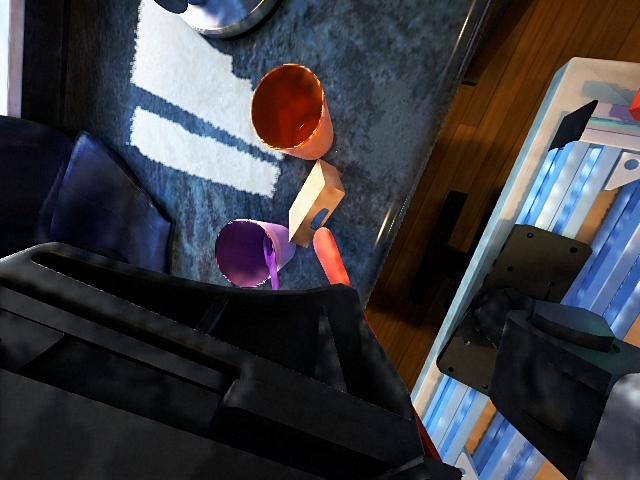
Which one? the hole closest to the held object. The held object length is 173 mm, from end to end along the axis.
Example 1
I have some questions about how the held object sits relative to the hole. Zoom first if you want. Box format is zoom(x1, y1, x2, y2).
zoom(270, 170, 410, 310)
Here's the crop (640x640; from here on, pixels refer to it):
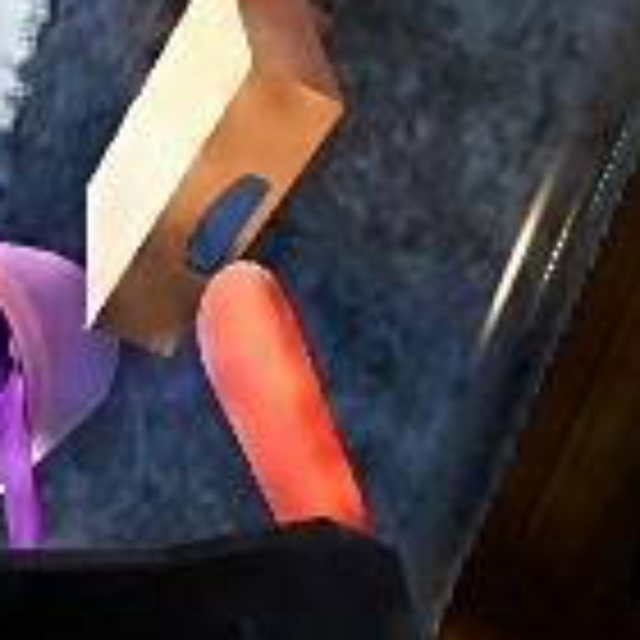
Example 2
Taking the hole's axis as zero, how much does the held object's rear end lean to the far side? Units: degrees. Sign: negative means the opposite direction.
-5
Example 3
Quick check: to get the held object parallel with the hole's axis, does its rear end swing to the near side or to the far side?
Far side
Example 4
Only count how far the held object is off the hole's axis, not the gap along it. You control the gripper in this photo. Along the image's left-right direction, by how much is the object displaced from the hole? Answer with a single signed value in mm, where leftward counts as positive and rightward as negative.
+2 mm
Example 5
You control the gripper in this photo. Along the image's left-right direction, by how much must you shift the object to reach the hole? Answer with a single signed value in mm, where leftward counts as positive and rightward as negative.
-2 mm
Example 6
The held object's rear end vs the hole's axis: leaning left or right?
Right
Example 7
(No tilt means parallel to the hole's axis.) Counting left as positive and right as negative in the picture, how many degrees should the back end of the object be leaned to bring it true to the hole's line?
9°
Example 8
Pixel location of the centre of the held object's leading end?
[221, 288]
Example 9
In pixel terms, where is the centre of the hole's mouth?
[221, 224]
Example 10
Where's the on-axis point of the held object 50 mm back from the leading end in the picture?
[298, 459]
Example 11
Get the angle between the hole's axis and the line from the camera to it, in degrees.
37°
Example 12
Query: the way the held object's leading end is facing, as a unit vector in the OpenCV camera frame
[-0.24, -0.56, 0.79]
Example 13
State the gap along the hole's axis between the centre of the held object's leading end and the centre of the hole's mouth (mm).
20 mm
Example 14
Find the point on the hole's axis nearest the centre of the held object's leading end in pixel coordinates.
[231, 284]
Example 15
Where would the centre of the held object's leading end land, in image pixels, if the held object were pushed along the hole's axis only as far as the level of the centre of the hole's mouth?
[212, 227]
